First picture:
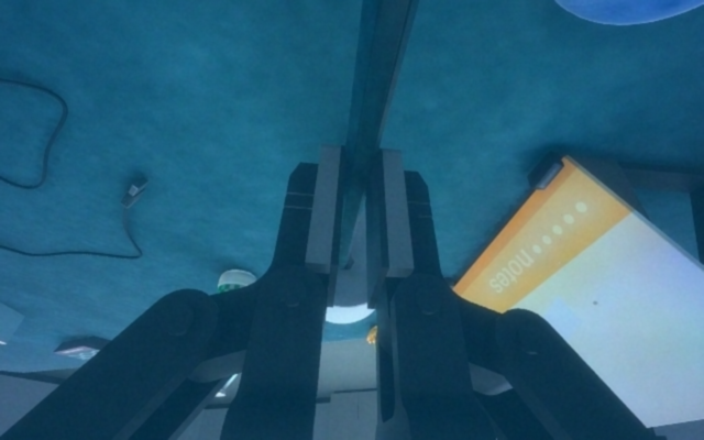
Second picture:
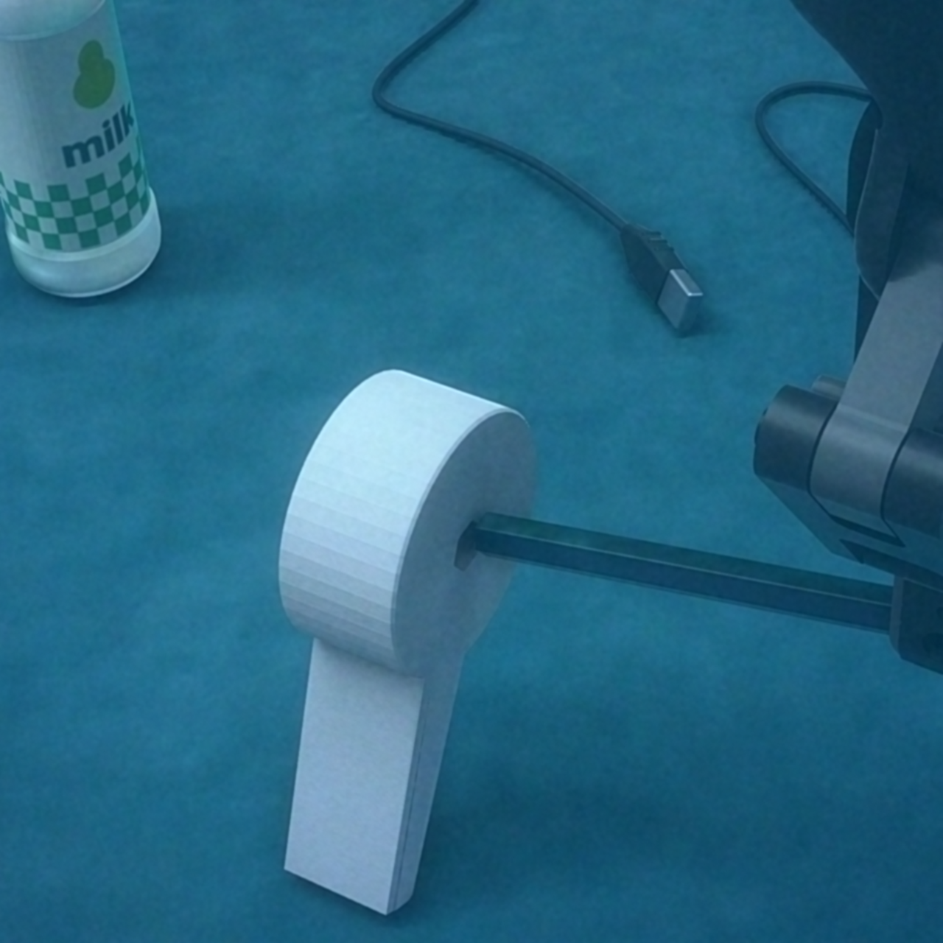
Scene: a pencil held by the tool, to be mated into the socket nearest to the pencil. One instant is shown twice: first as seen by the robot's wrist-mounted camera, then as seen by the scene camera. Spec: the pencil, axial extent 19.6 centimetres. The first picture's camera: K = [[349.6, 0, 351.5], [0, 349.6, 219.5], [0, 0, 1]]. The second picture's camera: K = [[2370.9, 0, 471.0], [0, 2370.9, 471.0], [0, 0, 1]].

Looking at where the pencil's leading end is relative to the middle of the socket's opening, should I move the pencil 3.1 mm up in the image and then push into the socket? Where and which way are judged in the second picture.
No. That move goes the wrong way. Tilt the pencil's tail end 8 degrees down in the image and 10 degrees away from the camera, pivoting on its leading end. Shift the pencil 3.1 mm down in the image. Then slide it straight in.
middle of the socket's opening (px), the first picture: (344, 261)
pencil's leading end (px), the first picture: (339, 261)
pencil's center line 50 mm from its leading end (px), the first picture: (346, 229)
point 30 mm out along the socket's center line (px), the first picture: (349, 231)
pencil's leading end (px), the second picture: (485, 533)
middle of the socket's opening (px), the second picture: (468, 545)
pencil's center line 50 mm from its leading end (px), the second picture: (726, 579)
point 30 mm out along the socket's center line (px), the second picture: (614, 599)
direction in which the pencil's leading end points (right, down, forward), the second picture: [-0.82, -0.14, 0.55]
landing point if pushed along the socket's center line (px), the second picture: (475, 529)
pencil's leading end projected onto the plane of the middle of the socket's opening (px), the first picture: (339, 263)
